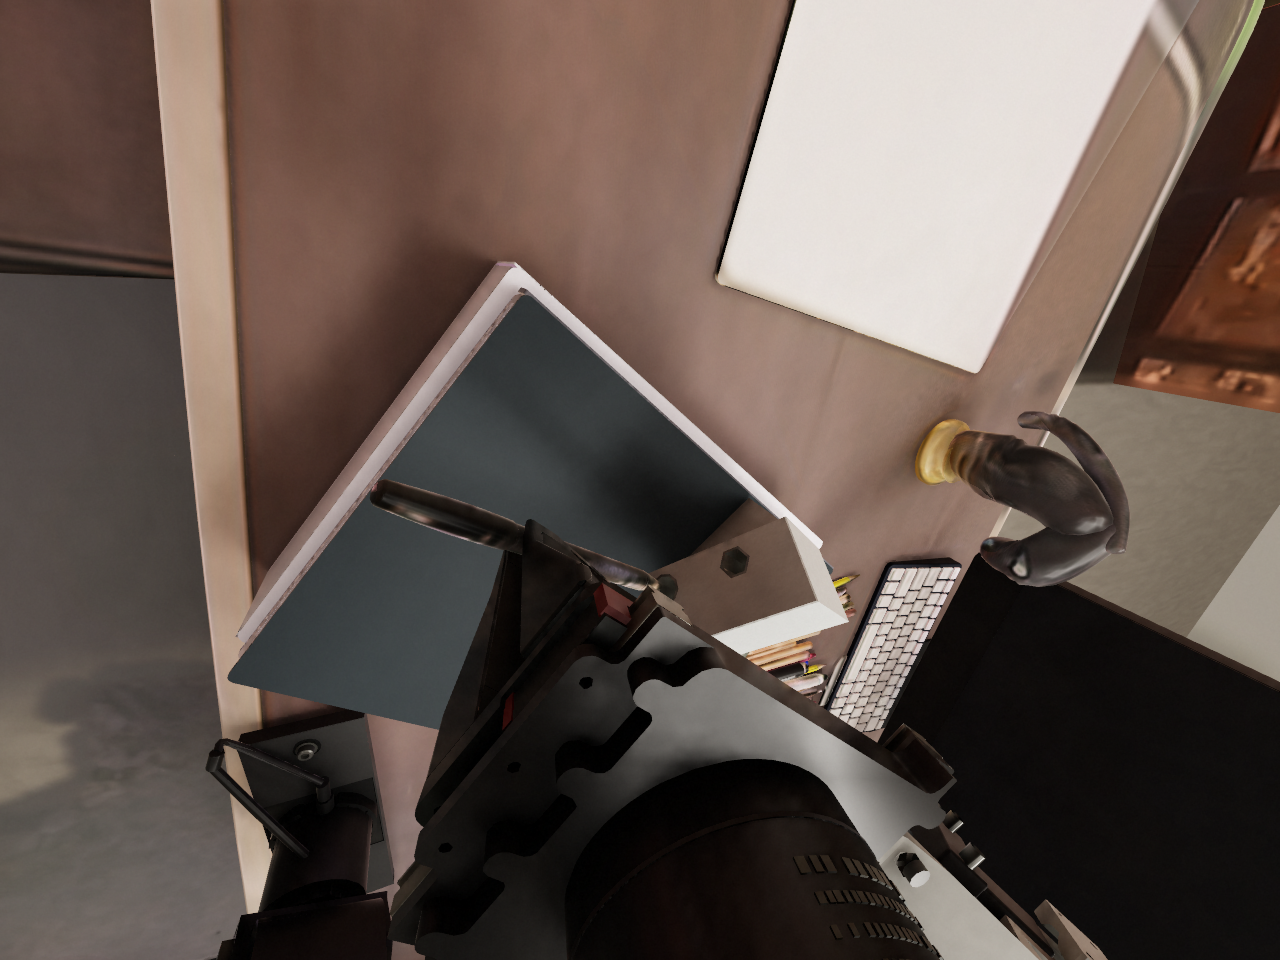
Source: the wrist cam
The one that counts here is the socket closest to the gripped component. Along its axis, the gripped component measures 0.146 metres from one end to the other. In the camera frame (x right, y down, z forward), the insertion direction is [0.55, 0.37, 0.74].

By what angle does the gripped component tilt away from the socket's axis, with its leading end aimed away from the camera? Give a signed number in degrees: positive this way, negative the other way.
1
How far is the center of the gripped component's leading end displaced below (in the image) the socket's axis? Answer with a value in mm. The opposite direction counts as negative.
-0.5
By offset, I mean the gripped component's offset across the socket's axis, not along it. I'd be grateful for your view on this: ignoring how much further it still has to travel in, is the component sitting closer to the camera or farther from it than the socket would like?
farther
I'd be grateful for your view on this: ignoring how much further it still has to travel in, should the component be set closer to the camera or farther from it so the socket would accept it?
closer
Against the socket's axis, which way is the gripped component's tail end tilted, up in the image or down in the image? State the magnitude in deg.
1° down
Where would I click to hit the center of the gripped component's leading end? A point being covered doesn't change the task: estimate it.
[658, 586]
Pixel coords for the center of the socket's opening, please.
[664, 589]
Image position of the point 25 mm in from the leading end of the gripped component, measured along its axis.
[631, 577]
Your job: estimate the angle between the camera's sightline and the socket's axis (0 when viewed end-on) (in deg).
33
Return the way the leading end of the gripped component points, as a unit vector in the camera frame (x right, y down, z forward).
[0.55, 0.35, 0.76]
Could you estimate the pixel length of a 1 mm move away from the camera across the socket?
1.7
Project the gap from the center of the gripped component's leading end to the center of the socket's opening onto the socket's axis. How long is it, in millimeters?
2.8 mm
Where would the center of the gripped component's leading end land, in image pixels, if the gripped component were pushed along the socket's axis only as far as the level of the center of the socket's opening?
[661, 587]
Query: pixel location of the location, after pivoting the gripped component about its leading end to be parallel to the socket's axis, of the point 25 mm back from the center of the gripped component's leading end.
[630, 575]
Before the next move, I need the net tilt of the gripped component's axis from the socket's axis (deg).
2
